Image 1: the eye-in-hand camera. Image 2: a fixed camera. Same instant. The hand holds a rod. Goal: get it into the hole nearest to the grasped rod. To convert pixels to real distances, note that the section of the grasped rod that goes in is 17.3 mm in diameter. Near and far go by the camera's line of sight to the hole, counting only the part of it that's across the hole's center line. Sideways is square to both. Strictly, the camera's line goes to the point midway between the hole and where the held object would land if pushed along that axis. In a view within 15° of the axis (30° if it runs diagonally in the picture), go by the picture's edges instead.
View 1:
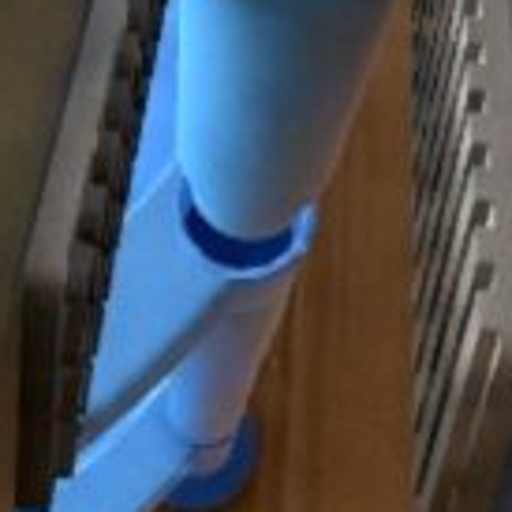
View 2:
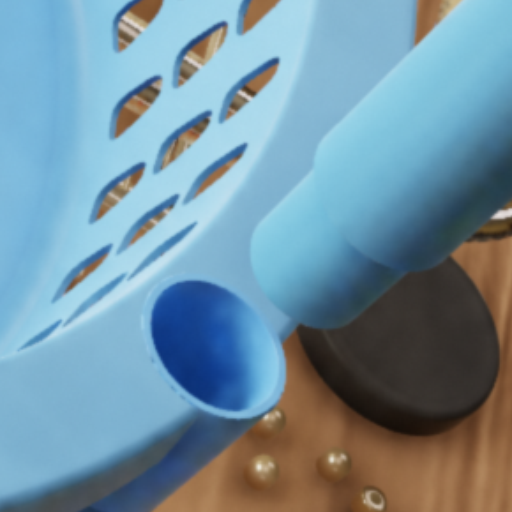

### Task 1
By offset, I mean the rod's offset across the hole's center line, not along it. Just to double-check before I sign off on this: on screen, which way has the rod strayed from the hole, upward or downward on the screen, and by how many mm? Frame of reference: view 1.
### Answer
Downward, 2.0 mm

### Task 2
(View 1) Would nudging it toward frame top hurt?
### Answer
No
